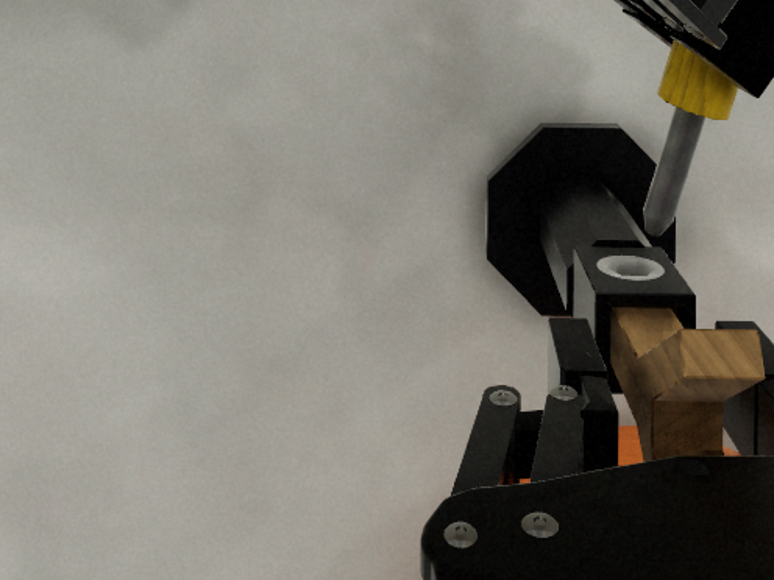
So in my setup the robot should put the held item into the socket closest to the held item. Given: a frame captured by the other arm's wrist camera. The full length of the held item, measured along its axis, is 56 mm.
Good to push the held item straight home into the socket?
Not yet. Tilt the held item's tail end 16 deg left, pivoting on its leading end. Move the held item 4.5 mm left. Then push it straight in.
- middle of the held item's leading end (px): (652, 233)
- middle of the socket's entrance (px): (630, 267)
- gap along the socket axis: 7.6 mm
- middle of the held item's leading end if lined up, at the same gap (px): (630, 231)
